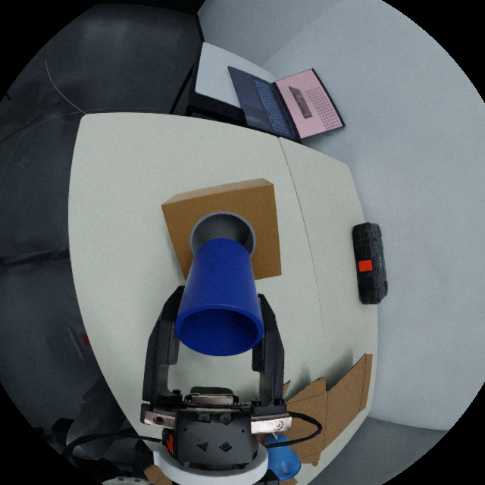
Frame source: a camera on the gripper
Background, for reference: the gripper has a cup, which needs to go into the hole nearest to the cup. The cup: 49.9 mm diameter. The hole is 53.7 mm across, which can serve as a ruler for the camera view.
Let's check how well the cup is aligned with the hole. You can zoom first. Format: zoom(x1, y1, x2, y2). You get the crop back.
zoom(130, 190, 310, 370)
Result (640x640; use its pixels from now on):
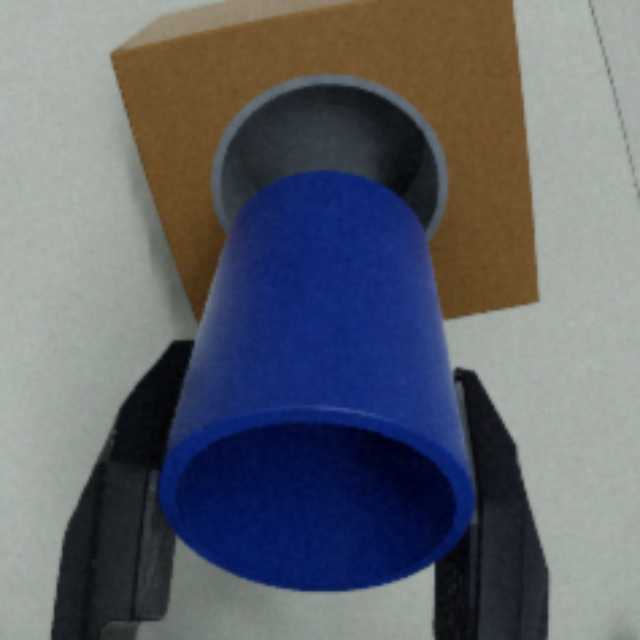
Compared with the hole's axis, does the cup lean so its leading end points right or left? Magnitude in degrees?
Right, 1°
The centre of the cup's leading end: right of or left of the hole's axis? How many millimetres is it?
Left, 0.1 mm
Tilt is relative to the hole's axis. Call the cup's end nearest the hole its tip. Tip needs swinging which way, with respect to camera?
Away from the camera.
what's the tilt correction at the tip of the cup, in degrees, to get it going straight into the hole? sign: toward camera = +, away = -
-2°
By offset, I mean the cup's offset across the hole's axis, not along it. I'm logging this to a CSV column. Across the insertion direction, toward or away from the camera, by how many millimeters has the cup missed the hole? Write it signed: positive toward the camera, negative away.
-15.1
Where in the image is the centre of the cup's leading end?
(326, 263)
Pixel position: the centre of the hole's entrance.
(329, 190)
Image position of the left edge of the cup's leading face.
(224, 259)
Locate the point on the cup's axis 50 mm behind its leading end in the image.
(319, 411)
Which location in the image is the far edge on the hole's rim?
(326, 283)
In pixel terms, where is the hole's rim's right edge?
(438, 194)
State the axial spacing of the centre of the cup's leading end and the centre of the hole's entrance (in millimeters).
9.6 mm
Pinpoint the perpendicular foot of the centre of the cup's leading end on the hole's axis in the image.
(328, 207)
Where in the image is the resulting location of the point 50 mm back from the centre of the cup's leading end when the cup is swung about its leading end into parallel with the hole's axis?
(324, 404)
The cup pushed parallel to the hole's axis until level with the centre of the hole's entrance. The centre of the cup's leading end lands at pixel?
(327, 244)
